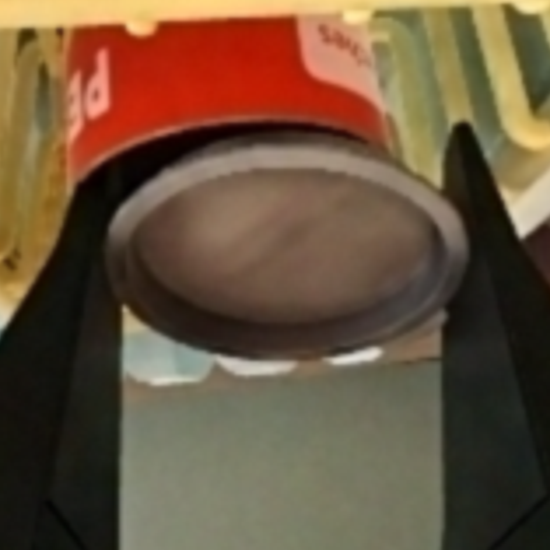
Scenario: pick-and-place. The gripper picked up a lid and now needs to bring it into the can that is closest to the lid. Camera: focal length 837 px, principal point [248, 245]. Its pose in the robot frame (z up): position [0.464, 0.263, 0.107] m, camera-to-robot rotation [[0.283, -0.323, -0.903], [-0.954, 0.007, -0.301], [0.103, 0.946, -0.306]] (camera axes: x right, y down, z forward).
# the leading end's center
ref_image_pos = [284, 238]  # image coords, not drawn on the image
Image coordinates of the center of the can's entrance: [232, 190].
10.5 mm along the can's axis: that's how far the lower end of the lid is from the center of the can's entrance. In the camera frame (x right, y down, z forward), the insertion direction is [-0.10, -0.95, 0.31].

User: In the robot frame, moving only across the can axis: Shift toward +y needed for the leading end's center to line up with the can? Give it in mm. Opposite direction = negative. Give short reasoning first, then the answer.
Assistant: Move to the right ≈ -8.8 mm, along [0.33, -0.94, 0.00]
Move further from the camera ≈ -0.8 mm, along [-0.94, -0.33, 0.00]
y: -8.8 × -0.94 + -0.8 × -0.33 = 8.5 mm
So: +8.5
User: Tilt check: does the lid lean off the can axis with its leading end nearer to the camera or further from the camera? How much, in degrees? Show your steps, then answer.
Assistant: If it were straight, the lid would be seen about 72° from end-on
It's seen about 53° from end-on
Its back end leans 72 - 53 = 19° nearer to the camera, so its leading end points further from the camera
So: 19° further
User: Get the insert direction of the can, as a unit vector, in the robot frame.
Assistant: [0.00, 0.00, -1.00]
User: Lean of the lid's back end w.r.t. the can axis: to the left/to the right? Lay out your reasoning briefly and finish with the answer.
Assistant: Leading end at [284, 238]
10 mm back along its center line: [285, 281]
If it were straight, that would be at [290, 289]
The difference has a component of 4.9 px to the left
At about 5.44 px/mm, that's 4.9 / 5.44 = 0.9 mm
Its back end leans asin(0.9 / 10) = 5° that way, so its leading end points to the right
So: left
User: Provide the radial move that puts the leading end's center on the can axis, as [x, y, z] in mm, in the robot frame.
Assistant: [-2.1, 8.6, 0.0]
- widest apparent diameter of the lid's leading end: 308 px
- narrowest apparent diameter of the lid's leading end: 187 px
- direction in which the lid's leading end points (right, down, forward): [0.01, -0.80, 0.60]
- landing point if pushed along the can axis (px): [278, 186]
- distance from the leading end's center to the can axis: 8.8 mm
